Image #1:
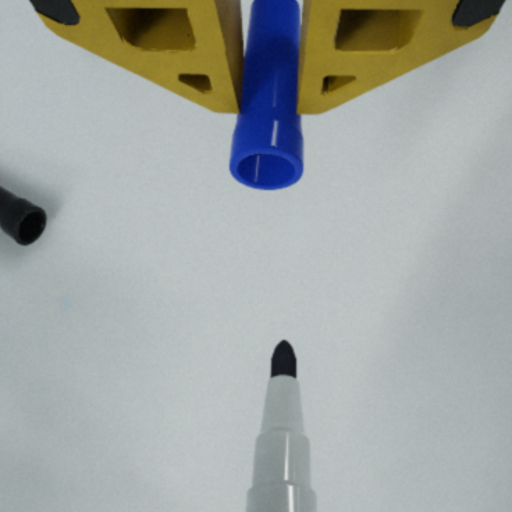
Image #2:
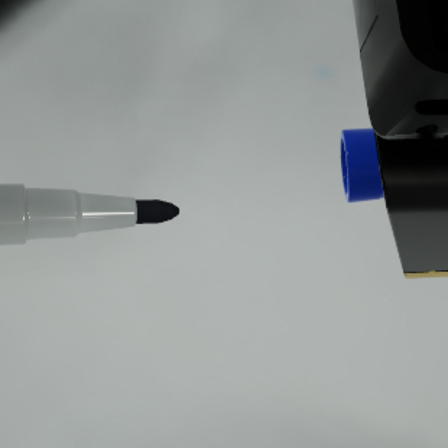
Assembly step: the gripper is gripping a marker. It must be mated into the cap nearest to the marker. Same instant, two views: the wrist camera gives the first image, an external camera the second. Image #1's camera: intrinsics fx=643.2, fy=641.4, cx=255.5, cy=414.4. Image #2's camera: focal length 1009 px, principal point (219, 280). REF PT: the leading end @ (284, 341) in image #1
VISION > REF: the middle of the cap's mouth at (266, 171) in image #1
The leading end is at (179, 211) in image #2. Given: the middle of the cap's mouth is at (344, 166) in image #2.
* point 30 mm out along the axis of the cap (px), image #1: (257, 324)
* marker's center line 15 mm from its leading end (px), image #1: (282, 415)
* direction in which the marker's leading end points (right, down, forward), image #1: [0.04, -0.89, 0.45]
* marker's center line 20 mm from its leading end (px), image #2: (74, 213)
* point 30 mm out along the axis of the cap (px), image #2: (186, 181)
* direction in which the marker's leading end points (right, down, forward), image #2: [0.97, -0.04, 0.22]
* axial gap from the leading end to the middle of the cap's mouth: 32.0 mm
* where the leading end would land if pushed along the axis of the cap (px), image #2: (346, 195)
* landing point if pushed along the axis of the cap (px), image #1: (292, 179)
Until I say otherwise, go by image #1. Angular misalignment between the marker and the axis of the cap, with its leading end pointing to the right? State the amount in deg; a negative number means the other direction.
-1
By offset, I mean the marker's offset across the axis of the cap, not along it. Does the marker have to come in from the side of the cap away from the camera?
Yes
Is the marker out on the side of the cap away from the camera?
Yes
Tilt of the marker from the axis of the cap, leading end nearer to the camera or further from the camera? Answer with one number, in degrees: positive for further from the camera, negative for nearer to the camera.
16
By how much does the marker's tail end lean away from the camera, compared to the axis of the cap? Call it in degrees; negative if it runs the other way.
-16
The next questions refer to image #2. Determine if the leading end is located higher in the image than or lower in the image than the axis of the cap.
lower
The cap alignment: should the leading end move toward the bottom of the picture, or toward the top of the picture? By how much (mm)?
5.4 mm up
